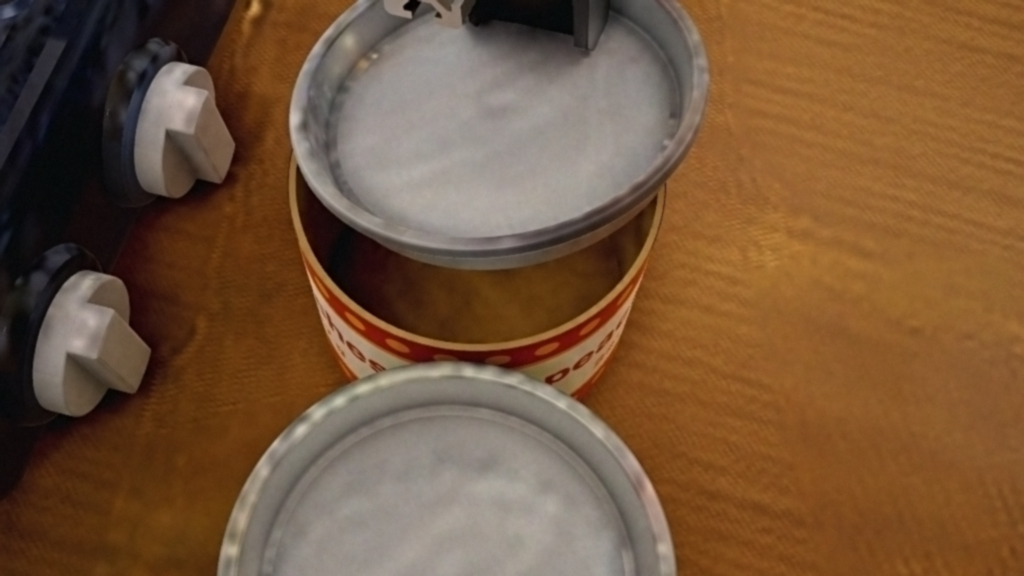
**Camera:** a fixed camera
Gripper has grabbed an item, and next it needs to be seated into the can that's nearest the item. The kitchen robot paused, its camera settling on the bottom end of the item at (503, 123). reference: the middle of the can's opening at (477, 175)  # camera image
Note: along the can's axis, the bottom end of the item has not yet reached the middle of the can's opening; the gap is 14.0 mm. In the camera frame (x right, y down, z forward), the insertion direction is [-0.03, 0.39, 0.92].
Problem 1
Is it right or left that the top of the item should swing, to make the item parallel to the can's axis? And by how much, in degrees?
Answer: Right, 10°
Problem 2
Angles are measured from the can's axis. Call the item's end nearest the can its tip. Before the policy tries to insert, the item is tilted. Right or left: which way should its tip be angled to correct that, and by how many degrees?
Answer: Left, 10 degrees
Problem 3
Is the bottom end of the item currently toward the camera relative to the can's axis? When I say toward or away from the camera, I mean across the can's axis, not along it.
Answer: No
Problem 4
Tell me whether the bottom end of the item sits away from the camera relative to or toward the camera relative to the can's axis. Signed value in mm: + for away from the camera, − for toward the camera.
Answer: +2
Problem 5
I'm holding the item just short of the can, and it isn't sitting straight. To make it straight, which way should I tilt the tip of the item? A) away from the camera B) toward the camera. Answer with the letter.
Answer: A
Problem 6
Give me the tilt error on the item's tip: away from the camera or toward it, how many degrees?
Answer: Toward the camera, 13°
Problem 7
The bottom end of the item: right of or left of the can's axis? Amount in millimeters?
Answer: Right, 4 mm
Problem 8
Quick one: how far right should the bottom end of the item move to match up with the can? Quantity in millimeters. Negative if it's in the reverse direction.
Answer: -4
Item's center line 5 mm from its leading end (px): (499, 102)
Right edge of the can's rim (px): (659, 182)
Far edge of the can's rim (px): (483, 23)
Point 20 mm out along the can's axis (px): (478, 115)
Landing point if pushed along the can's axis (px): (501, 164)
